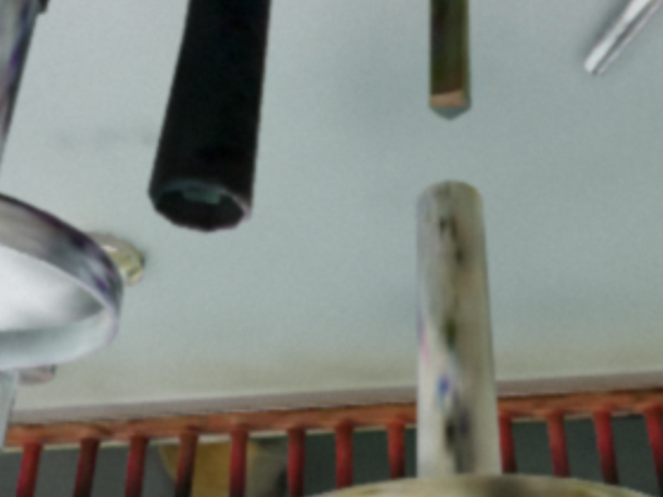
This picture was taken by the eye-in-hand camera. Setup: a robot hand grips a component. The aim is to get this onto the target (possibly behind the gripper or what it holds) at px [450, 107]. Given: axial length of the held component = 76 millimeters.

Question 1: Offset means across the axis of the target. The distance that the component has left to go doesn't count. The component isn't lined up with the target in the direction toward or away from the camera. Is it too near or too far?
Too far

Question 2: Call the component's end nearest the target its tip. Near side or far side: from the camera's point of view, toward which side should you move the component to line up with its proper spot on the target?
Near side

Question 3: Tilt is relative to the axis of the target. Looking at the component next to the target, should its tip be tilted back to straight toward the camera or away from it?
Its tip should be tilted back toward the camera.

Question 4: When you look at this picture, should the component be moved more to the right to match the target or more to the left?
right
